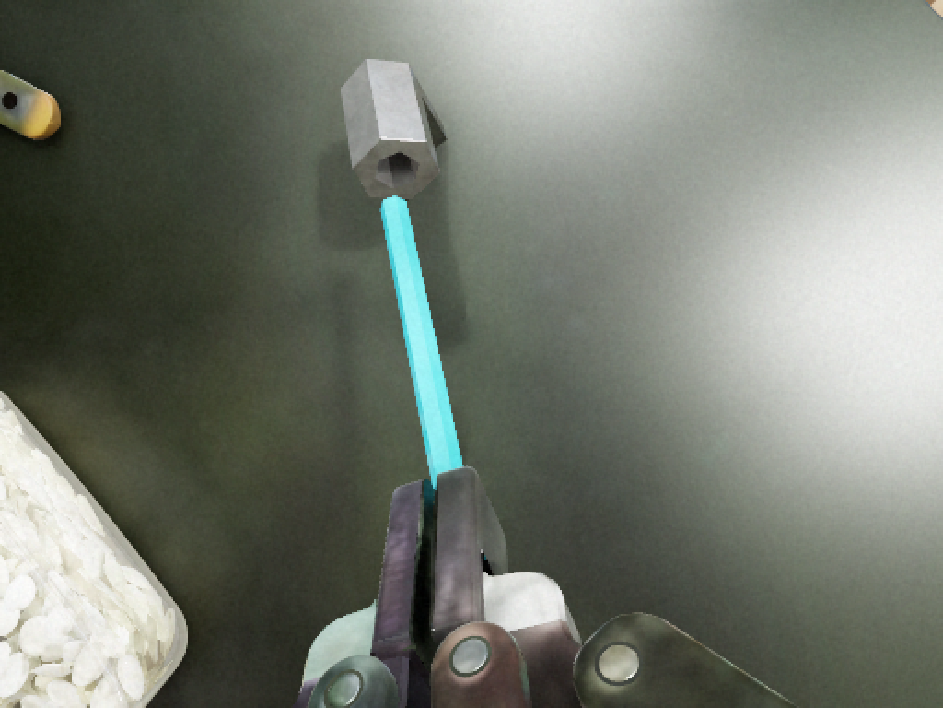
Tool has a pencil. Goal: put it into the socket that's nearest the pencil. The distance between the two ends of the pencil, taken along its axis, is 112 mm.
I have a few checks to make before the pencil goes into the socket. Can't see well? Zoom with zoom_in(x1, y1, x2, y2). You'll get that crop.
zoom_in(260, 80, 480, 300)
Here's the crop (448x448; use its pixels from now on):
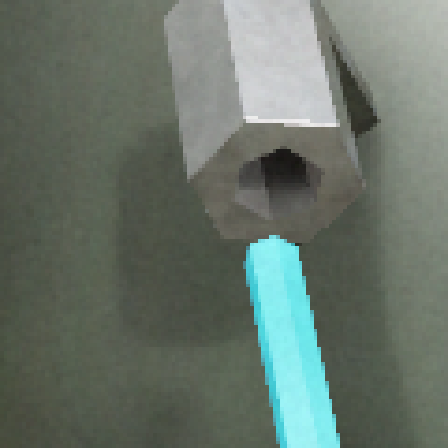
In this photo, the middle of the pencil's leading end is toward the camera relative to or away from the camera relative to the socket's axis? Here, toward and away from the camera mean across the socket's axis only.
Toward
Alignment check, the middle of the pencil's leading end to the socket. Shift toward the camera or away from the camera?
Away
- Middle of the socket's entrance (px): (278, 185)
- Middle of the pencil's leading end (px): (271, 256)
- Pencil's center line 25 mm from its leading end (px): (297, 402)
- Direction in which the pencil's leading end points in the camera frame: [-0.19, -0.83, 0.53]
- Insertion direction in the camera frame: [-0.19, -0.83, 0.52]
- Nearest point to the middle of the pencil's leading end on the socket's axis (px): (296, 277)
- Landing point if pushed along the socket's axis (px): (254, 163)
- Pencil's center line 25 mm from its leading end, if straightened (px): (298, 404)
